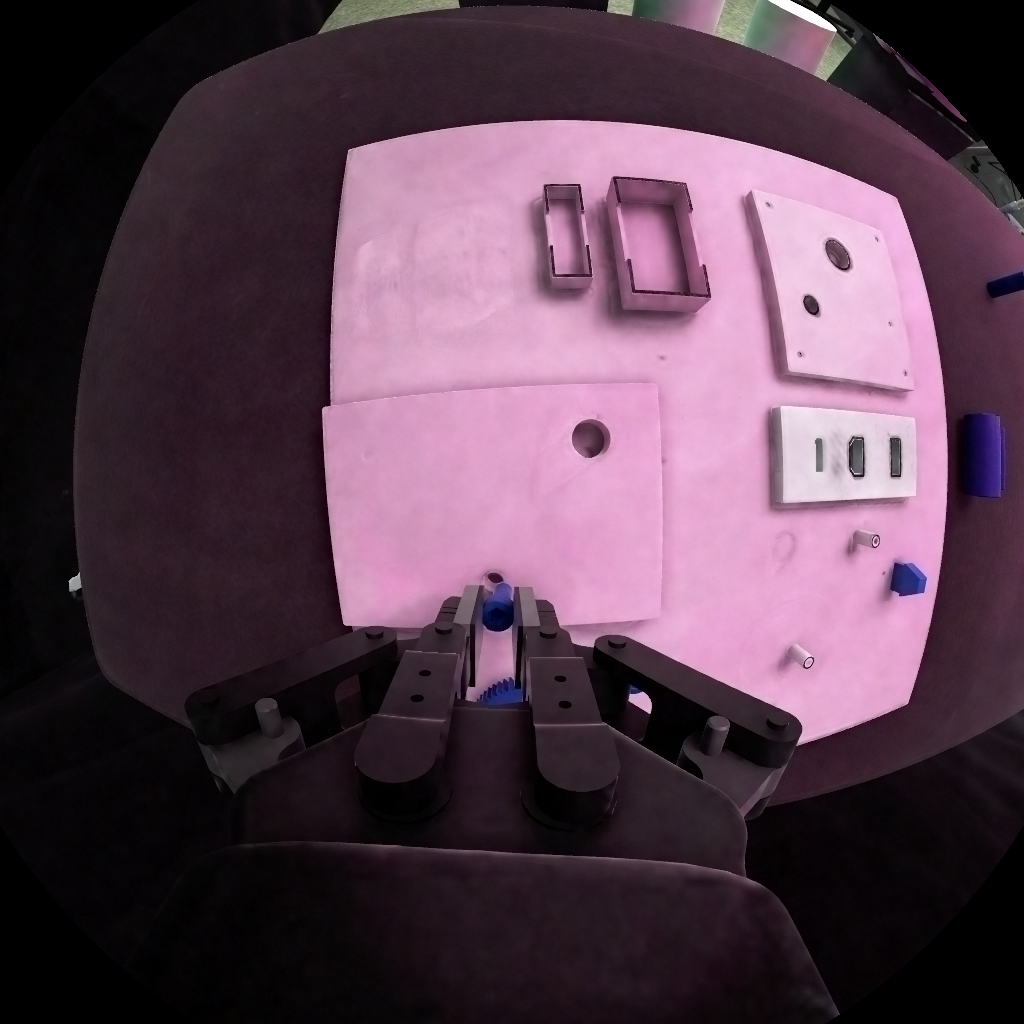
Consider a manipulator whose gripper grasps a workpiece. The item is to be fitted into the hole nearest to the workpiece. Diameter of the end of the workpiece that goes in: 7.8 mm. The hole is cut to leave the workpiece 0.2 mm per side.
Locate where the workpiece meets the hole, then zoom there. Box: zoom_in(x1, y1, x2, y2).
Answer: zoom_in(460, 540, 560, 640)
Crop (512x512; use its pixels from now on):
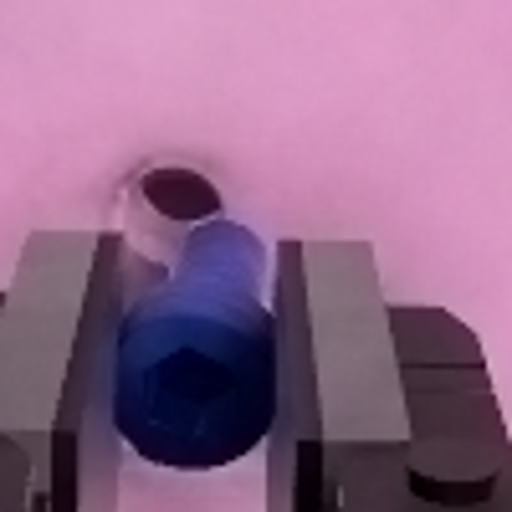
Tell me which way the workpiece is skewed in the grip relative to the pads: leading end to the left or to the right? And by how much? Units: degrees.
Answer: 4° right
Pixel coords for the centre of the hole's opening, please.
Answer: (173, 216)
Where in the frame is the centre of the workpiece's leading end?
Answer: (222, 262)
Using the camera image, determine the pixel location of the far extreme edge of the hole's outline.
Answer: (160, 262)
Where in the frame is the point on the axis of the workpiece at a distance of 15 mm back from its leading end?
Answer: (205, 331)
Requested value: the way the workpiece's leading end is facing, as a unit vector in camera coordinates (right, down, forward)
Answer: [0.07, -0.17, 0.98]
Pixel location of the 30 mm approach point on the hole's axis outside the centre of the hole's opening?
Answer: (132, 337)
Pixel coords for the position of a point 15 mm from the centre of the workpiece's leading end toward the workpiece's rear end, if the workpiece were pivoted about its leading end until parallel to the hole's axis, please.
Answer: (207, 323)
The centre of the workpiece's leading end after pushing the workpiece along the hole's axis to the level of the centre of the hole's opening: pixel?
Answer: (226, 242)
